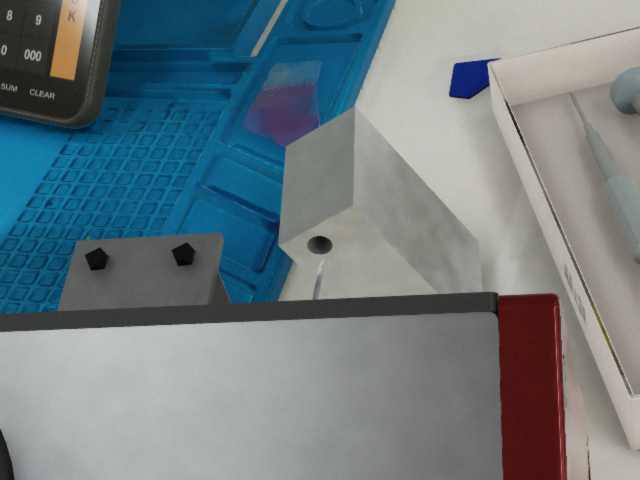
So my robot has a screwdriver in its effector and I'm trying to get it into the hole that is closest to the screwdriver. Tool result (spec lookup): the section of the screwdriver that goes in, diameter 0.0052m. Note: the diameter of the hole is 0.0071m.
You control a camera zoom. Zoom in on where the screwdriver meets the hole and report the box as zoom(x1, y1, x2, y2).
zoom(240, 190, 360, 310)
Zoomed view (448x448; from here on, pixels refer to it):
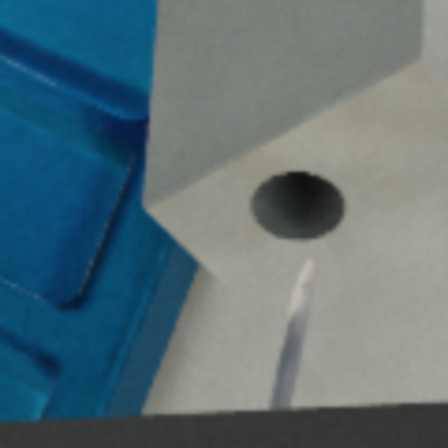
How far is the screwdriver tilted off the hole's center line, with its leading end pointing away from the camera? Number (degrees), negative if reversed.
0
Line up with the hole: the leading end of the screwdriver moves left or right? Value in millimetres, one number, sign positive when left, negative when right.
1
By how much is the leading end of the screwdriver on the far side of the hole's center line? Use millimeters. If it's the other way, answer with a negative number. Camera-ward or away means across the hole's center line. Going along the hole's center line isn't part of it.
-4
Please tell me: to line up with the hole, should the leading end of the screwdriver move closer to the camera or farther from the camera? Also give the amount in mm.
4 mm farther
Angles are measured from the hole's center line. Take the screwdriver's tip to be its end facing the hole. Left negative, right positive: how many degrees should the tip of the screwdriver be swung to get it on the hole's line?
-6°
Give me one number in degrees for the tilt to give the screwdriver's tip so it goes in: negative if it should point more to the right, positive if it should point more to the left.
+6°
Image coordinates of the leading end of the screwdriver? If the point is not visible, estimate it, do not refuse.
x=310, y=262
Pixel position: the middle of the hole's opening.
x=298, y=206
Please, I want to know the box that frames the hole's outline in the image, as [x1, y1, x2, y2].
[251, 172, 345, 240]
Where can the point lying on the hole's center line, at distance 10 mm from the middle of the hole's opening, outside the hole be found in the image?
x=294, y=298
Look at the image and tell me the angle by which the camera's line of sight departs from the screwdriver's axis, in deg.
44
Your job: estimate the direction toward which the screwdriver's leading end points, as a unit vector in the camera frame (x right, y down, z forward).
[0.14, -0.67, 0.73]
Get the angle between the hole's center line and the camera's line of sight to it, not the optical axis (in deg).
43
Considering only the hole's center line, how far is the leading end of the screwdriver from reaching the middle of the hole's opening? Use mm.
10 mm
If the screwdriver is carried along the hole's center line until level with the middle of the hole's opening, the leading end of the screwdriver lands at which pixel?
x=314, y=166
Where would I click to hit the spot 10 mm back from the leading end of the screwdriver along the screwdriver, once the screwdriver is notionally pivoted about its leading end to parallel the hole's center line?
x=306, y=357
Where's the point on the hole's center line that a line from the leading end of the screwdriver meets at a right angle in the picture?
x=293, y=302
